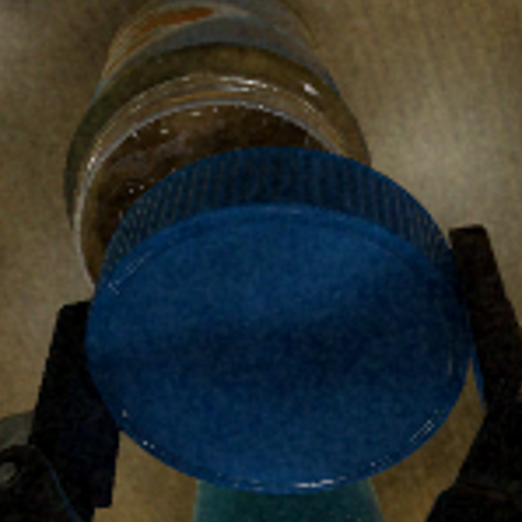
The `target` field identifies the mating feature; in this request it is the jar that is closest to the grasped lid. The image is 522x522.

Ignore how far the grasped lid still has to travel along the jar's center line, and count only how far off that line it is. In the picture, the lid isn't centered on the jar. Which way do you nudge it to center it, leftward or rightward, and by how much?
Leftward, 10.7 mm

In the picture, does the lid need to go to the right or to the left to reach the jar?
It needs to go to the left.

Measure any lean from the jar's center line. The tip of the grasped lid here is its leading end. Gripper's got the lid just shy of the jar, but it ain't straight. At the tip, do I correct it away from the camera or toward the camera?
Away

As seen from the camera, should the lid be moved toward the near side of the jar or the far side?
near

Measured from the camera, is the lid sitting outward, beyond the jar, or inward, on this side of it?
Outward

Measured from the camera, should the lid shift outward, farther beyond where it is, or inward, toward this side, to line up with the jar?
Inward

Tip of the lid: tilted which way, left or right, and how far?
6° to the right

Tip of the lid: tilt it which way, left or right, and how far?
6° to the left

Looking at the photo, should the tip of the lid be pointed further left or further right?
It should be pointed further left.
